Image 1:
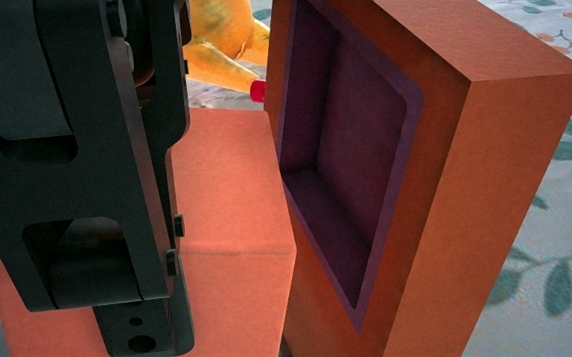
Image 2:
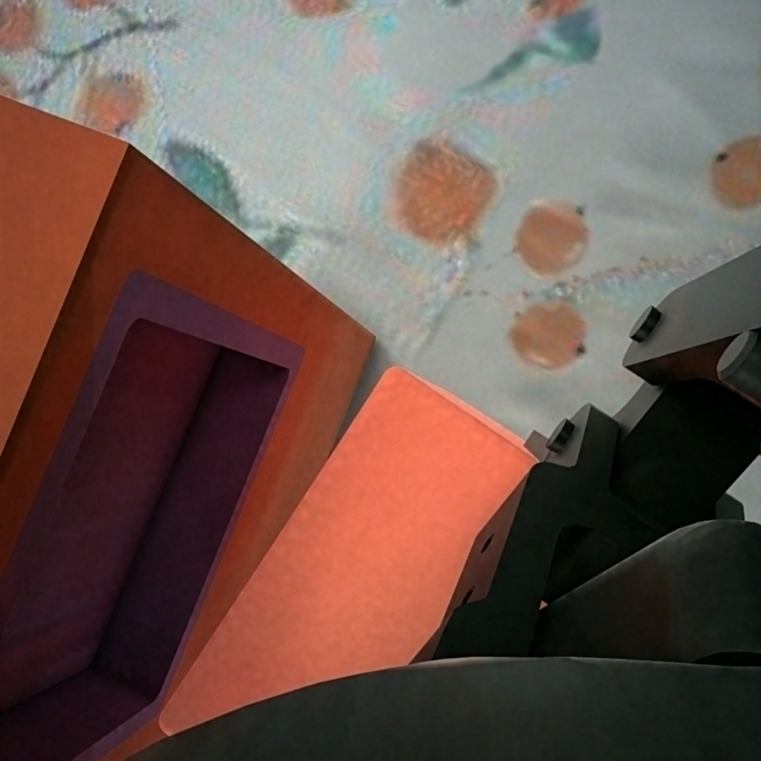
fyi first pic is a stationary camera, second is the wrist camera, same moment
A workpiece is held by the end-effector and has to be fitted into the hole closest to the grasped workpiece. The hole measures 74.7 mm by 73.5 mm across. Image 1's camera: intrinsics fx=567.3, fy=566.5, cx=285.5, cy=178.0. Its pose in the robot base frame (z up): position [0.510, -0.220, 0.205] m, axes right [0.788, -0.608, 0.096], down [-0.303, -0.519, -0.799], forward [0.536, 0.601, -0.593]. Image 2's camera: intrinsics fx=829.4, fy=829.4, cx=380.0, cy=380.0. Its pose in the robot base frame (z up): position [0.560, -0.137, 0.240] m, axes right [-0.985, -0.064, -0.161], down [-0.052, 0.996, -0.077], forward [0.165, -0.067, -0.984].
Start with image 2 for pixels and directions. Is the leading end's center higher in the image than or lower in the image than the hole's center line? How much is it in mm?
18 mm higher
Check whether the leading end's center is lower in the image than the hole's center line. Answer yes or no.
no
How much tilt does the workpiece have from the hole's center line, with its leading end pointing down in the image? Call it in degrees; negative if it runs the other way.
-12
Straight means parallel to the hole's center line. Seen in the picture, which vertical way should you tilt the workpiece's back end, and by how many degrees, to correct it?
Up, 12°
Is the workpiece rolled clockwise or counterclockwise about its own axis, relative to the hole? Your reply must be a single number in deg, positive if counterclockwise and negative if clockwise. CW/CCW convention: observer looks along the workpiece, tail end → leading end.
1
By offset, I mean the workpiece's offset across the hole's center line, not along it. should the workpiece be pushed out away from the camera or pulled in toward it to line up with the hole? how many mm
pulled in toward the camera, 30 mm
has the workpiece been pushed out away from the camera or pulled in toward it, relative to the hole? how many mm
pushed out away from the camera, 30 mm
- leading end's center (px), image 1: (269, 255)
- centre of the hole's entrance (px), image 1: (325, 146)
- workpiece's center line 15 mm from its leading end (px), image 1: (223, 255)
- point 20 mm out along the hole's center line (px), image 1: (265, 153)
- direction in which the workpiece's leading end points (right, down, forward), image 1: [0.99, 0.02, 0.17]
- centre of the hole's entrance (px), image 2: (148, 557)
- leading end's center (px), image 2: (323, 522)
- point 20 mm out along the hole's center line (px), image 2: (254, 607)
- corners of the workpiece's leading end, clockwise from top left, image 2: (388, 360), (442, 387), (282, 627), (148, 723)
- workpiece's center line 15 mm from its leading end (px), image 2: (384, 567)
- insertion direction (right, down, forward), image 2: [-0.91, -0.37, 0.18]
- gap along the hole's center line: 19 mm
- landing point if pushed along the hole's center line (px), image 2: (238, 485)
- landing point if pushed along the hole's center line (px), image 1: (324, 246)
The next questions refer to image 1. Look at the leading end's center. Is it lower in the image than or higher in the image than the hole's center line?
lower
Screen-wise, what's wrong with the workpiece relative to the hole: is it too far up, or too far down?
It's too far down on the screen.
